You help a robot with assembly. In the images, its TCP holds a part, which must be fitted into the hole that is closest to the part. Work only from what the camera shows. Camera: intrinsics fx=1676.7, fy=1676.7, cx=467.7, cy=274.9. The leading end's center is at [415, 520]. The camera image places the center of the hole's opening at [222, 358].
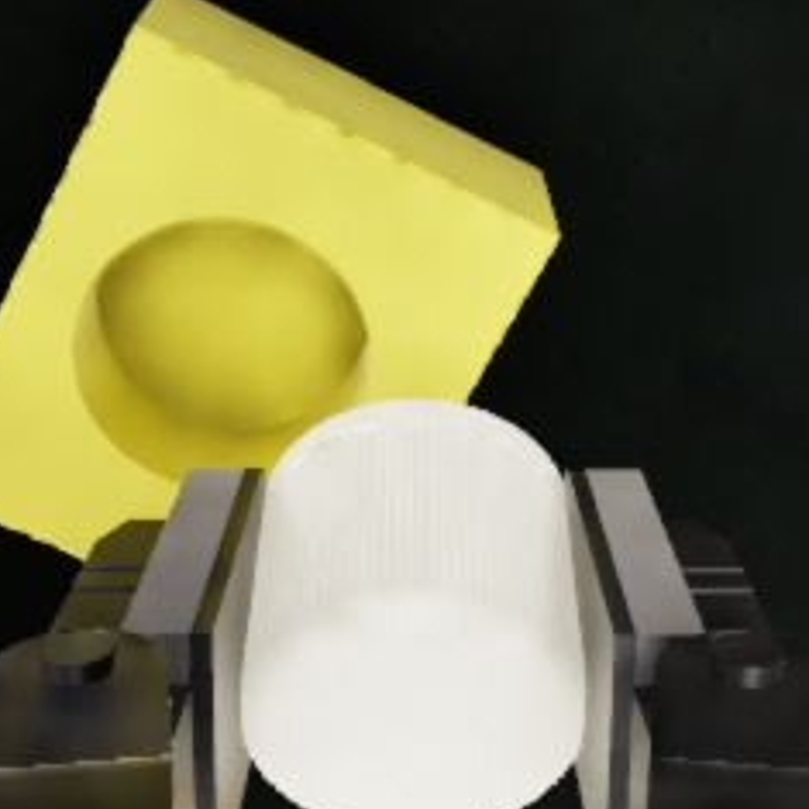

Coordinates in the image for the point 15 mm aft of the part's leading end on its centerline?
[414, 636]
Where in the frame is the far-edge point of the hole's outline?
[211, 489]
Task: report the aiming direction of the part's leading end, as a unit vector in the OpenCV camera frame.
[-0.02, -0.55, 0.84]
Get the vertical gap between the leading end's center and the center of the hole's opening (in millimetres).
22.4
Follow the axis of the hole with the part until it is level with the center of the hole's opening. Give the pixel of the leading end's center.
[413, 419]
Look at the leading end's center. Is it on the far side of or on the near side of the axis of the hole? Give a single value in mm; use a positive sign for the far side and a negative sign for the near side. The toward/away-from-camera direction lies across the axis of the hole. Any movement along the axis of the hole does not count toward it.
4.9
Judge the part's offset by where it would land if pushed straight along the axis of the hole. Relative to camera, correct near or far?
Near
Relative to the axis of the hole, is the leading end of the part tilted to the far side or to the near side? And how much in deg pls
13° to the near side
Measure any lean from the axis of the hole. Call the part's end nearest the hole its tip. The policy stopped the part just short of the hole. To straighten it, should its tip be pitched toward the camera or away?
Its tip should be pitched away from the camera.
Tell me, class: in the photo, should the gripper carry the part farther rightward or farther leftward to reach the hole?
It should carry it farther leftward.
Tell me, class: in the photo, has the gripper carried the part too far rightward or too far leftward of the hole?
It has carried it too far rightward.
